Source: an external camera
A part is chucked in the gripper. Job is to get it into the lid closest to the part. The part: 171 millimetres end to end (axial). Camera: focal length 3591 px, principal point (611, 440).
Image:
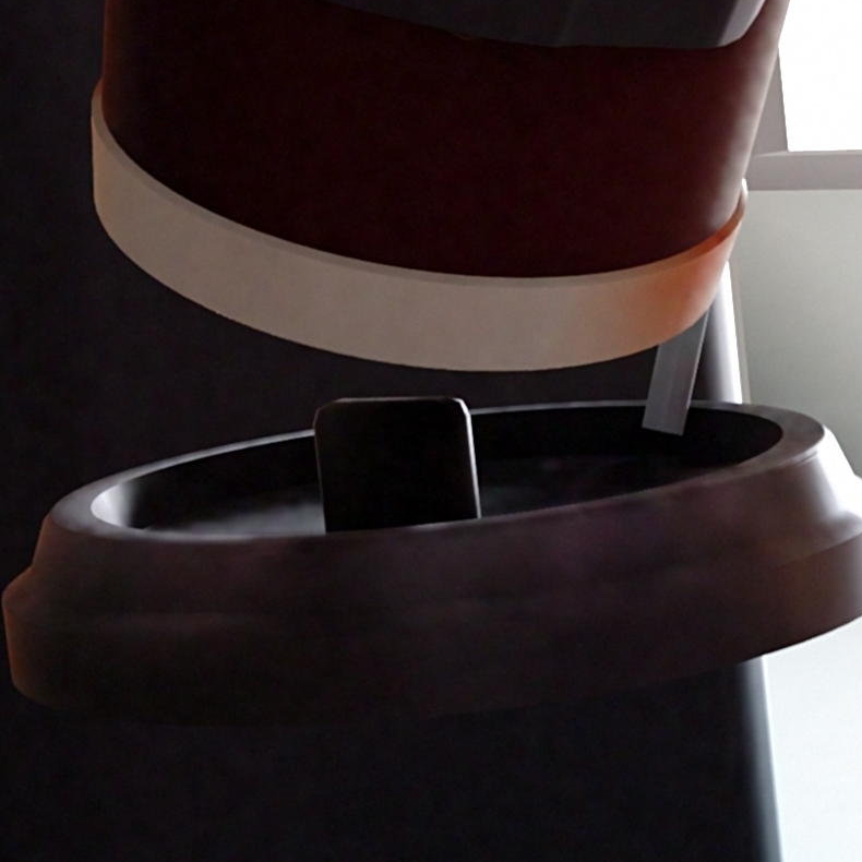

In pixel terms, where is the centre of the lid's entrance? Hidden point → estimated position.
(438, 465)

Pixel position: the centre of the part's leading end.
(408, 232)

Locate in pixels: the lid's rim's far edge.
(433, 418)

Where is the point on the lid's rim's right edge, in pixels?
(781, 427)

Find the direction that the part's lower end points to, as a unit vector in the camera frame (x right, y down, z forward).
[-0.16, 0.88, 0.45]

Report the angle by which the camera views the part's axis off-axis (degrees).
66 degrees

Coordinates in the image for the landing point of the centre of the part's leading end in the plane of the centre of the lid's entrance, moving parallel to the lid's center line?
(434, 465)

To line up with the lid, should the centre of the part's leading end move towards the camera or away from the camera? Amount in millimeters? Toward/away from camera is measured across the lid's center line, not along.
towards, 0.1 mm

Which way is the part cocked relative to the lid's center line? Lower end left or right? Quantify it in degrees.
left, 14 degrees

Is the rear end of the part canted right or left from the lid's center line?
right

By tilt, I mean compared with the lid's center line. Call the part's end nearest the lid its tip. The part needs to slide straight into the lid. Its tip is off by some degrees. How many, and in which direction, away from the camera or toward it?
20 degrees, away from the camera.

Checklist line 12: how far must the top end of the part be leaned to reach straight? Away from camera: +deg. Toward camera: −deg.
20°

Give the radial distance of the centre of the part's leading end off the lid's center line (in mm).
0.4 mm
